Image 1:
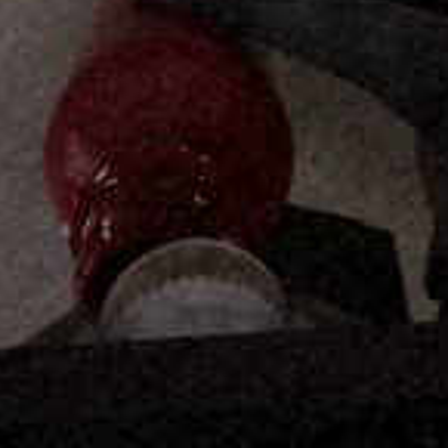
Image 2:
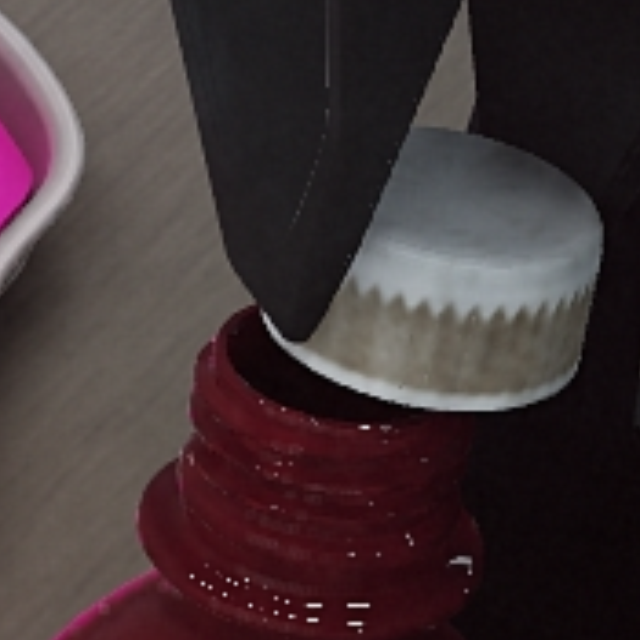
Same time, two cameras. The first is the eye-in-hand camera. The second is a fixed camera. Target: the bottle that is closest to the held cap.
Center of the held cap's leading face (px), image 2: [419, 332]
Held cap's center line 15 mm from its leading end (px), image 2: [448, 192]

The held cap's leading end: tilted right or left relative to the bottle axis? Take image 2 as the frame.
Left

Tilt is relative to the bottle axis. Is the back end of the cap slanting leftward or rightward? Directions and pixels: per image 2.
It slants rightward.

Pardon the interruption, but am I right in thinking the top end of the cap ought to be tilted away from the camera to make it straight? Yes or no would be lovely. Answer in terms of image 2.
No

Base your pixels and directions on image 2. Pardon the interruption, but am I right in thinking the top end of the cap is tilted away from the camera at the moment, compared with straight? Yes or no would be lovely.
Yes
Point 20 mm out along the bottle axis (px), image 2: [371, 178]
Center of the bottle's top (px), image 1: [153, 303]
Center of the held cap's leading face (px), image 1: [194, 331]
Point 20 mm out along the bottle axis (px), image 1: [143, 394]

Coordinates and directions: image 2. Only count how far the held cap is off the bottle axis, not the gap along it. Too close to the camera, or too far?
Too far.

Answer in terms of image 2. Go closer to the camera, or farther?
Closer.
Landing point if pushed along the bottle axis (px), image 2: [414, 359]
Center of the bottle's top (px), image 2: [340, 359]
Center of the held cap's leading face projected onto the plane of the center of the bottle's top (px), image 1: [195, 318]
